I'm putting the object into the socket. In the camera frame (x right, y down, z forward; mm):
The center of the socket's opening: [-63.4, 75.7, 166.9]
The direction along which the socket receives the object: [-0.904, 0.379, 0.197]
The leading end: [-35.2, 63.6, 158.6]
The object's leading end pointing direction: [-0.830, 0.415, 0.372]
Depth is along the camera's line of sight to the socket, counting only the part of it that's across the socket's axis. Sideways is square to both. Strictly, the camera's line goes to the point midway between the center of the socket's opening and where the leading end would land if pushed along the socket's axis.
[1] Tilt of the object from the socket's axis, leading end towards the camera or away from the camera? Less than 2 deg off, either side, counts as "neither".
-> Away
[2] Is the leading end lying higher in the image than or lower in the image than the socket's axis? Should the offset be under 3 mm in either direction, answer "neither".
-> neither
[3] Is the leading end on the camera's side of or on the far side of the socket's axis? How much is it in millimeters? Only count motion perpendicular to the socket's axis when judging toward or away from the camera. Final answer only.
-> Camera's side, 2 mm
